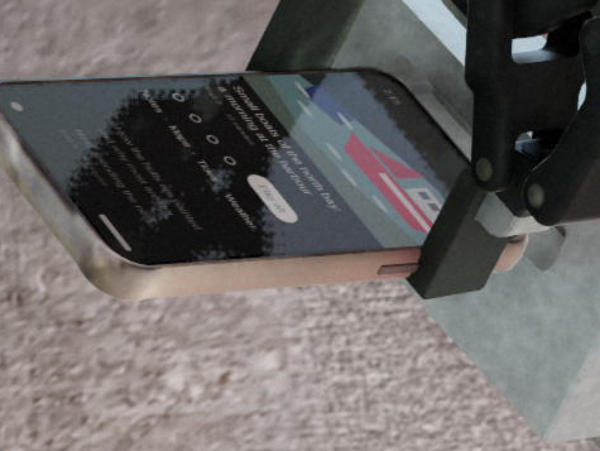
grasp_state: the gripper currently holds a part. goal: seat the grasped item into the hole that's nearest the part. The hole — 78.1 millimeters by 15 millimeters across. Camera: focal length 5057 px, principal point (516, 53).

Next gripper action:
Twist the part 2.6 degrees anticlockwise, as seen from its tail end. Then slide it straight in.
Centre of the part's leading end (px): (460, 165)
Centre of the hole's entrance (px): (471, 162)
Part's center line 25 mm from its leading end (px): (392, 169)
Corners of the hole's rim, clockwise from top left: (398, 49), (570, 233), (546, 278), (376, 93)
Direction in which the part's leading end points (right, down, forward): [0.69, -0.02, 0.72]
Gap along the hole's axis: 0.004 m
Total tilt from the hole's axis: 1.8 degrees
